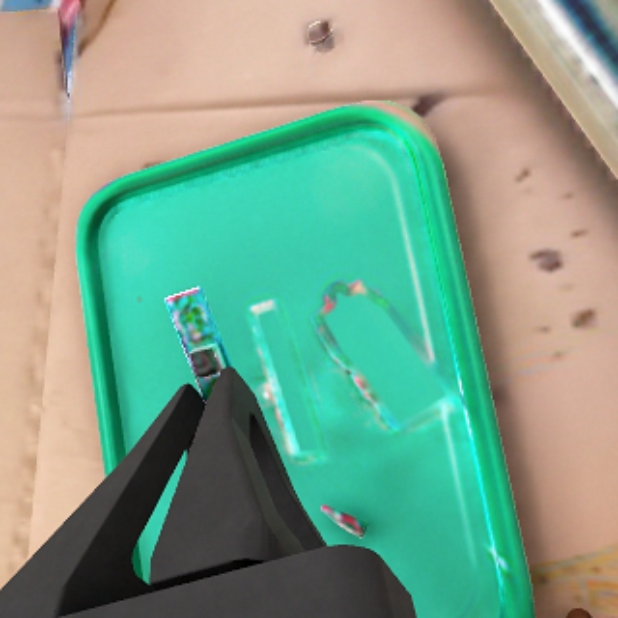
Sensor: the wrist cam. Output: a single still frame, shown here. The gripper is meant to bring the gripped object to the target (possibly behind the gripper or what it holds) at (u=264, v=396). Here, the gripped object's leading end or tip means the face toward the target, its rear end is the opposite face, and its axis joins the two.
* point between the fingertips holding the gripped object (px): [217, 388]
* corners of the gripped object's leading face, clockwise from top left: [166, 298], [202, 285], [271, 464], [234, 472]
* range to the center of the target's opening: 20.3 cm
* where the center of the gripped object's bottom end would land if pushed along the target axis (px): [260, 372]

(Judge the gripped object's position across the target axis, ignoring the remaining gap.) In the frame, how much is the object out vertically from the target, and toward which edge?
8.6 mm, toward the top edge

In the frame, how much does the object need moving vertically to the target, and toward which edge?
8.6 mm, toward the bottom edge

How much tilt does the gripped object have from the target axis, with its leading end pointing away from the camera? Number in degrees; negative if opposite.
1.4
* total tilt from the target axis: 16.2°
